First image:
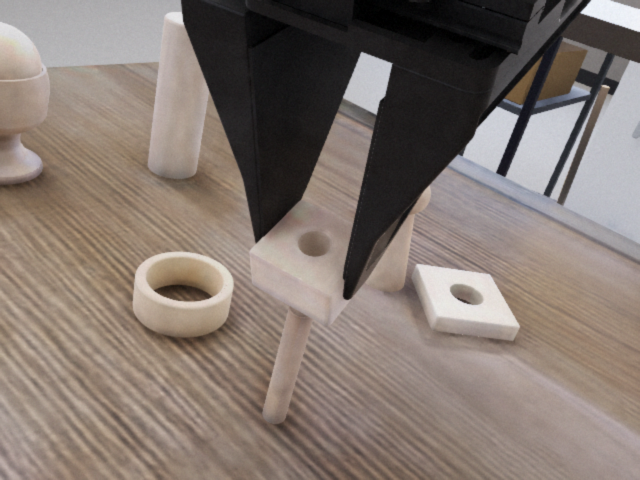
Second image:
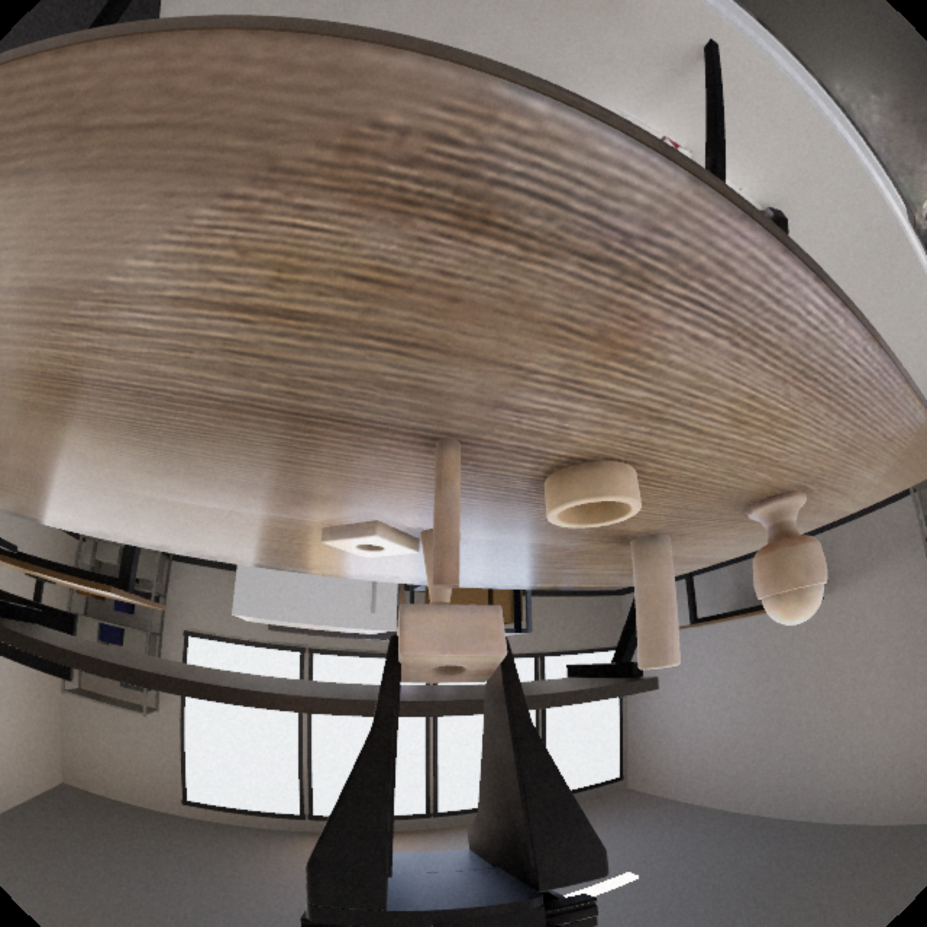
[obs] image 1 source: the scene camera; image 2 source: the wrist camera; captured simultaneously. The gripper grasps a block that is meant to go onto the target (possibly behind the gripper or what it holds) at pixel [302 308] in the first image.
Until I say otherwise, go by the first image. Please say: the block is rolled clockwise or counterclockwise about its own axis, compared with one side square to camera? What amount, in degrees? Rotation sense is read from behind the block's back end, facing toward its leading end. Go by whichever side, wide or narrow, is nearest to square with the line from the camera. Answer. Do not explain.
33 degrees clockwise

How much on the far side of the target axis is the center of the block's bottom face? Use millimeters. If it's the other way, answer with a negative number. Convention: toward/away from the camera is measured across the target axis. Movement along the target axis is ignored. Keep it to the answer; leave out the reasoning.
3.2

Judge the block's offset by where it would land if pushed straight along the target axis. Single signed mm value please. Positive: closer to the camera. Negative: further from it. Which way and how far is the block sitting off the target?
-3.2

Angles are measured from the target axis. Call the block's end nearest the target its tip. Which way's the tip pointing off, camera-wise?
Away from the camera.

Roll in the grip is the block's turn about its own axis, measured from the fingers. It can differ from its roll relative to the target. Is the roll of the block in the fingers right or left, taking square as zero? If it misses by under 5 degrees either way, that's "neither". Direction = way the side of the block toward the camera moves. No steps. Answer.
neither

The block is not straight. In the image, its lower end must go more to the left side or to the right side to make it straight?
left

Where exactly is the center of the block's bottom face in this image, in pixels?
(313, 276)

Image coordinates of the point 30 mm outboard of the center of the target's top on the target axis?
(322, 231)

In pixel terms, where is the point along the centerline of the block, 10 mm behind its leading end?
(313, 255)

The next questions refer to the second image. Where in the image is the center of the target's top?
(445, 587)

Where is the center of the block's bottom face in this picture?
(446, 623)

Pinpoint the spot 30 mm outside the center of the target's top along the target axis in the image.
(445, 682)

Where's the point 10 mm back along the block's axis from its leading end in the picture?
(447, 653)

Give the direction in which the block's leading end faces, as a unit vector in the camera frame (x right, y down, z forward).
[-0.07, -0.71, 0.70]

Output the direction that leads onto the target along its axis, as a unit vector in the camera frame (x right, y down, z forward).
[0.00, -0.91, 0.42]

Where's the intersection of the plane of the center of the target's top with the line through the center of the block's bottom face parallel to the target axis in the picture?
(446, 588)

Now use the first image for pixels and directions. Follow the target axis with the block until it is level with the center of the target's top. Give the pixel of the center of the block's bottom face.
(306, 303)

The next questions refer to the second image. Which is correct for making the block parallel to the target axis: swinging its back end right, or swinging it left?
left

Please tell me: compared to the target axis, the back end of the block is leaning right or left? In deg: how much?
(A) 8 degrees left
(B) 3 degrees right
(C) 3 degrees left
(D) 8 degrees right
B

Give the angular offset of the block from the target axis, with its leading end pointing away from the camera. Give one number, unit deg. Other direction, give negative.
20

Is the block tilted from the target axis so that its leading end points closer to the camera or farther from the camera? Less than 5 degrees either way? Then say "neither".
farther
